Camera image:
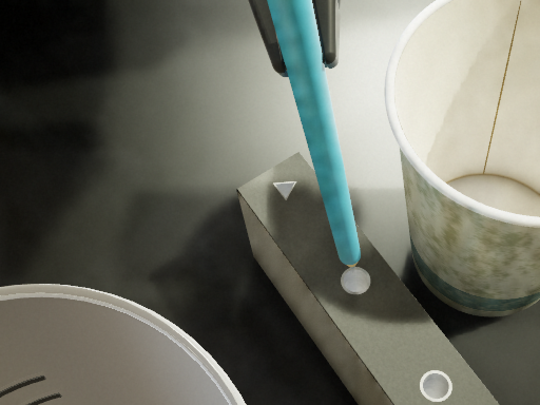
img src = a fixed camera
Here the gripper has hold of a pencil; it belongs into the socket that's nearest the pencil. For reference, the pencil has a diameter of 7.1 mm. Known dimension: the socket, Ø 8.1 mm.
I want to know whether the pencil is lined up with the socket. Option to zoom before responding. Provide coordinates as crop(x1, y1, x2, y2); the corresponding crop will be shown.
crop(290, 200, 400, 310)
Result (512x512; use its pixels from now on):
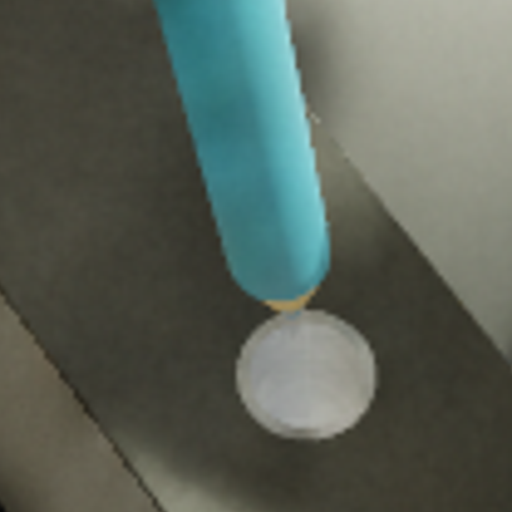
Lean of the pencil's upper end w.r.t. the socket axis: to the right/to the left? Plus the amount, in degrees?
Left, 4 degrees
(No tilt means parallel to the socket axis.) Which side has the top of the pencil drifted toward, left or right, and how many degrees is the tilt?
Left, 4°
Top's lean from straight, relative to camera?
7° toward the camera.
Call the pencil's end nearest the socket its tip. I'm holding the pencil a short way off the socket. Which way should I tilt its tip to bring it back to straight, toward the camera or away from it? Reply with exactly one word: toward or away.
toward
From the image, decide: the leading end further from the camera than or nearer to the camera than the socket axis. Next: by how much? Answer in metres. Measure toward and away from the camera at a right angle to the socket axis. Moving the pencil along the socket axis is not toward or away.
Further, 0.0039 m
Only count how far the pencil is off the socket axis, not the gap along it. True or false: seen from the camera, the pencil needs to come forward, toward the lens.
True
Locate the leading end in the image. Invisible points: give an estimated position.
(292, 311)
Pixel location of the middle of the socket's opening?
(306, 374)
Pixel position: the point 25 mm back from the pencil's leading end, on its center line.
(267, 206)
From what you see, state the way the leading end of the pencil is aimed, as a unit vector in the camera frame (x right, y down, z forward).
[0.16, 0.35, 0.93]
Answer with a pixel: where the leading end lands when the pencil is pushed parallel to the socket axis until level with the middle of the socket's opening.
(292, 324)
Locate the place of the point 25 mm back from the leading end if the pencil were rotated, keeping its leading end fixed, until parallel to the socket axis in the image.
(292, 162)
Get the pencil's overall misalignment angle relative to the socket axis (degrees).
8 degrees
